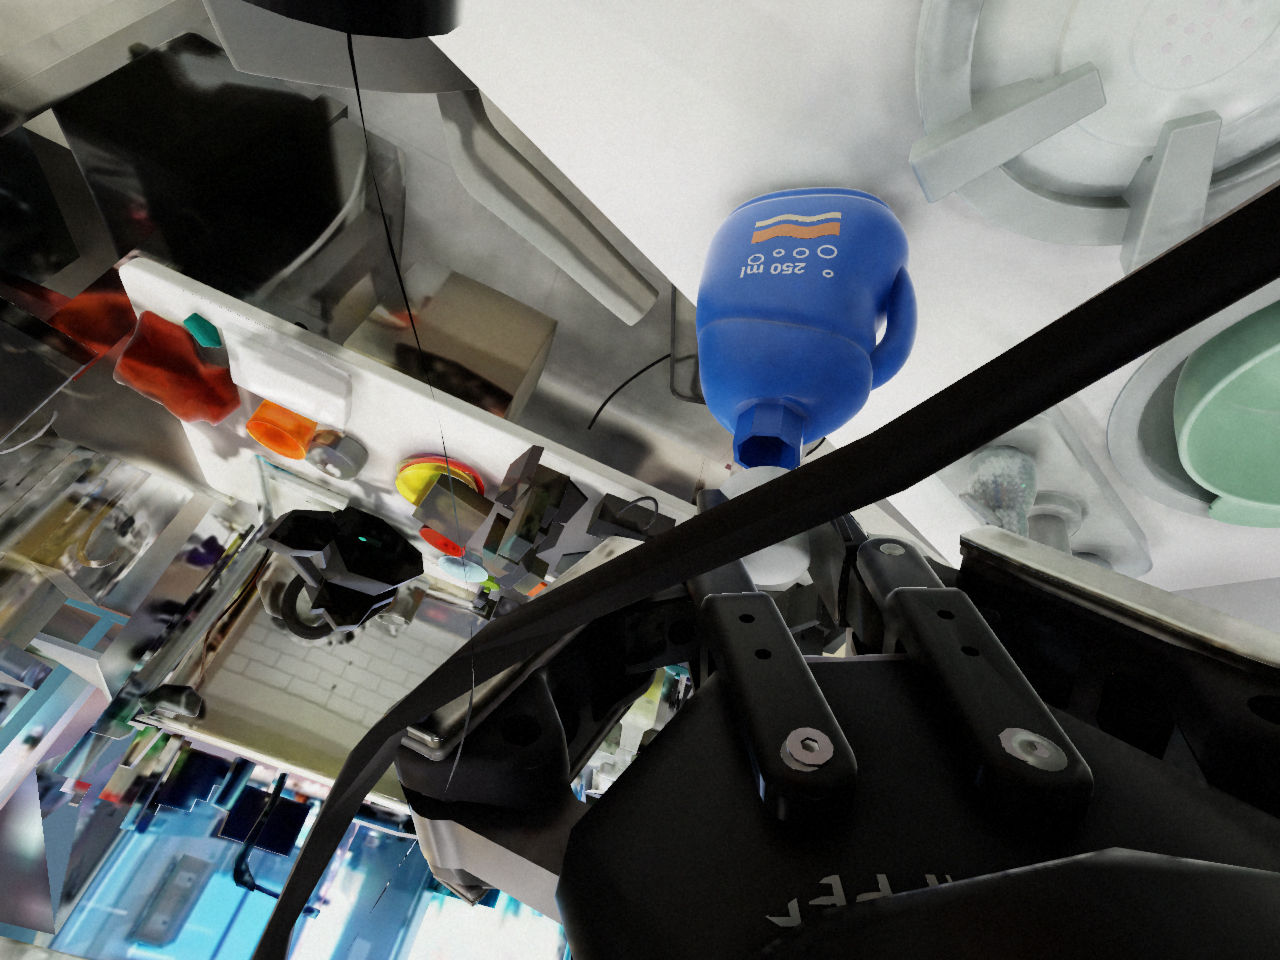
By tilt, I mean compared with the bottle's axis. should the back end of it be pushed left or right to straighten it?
left

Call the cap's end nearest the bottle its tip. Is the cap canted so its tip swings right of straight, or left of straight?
Left

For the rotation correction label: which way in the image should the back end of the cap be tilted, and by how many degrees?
Left, 14°

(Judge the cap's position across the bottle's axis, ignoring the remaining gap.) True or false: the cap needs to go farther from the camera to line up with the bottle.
False

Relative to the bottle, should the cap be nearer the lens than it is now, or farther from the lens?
Nearer

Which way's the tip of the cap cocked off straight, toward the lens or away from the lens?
Away

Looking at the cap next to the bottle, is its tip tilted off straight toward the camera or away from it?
Its tip is tilted off away from the camera.
